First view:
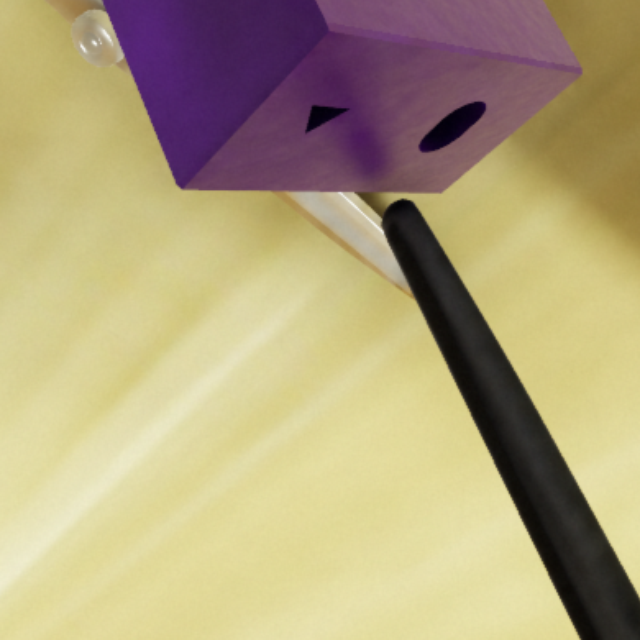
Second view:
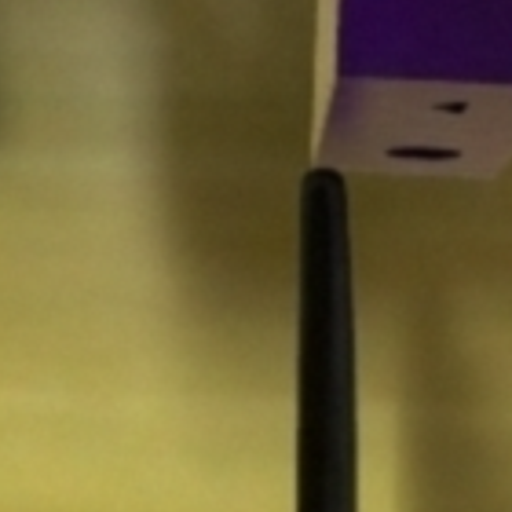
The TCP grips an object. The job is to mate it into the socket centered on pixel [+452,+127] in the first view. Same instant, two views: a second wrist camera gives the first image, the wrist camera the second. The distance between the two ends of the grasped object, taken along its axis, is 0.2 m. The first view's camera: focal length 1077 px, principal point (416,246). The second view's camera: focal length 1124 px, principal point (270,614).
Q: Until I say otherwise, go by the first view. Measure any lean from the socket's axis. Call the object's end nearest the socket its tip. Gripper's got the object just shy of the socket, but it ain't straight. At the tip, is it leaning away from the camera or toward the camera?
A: Away
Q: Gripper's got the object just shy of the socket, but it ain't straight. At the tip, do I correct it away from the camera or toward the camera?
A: Toward
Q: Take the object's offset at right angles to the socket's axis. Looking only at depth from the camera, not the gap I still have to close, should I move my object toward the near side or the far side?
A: Toward the near side.
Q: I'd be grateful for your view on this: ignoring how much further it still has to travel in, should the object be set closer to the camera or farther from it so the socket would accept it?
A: closer
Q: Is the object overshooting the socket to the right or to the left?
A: left
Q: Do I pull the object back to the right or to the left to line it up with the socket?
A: right
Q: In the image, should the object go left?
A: No
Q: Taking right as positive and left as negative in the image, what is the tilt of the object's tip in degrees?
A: -2°
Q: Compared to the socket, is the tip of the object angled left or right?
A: Left.
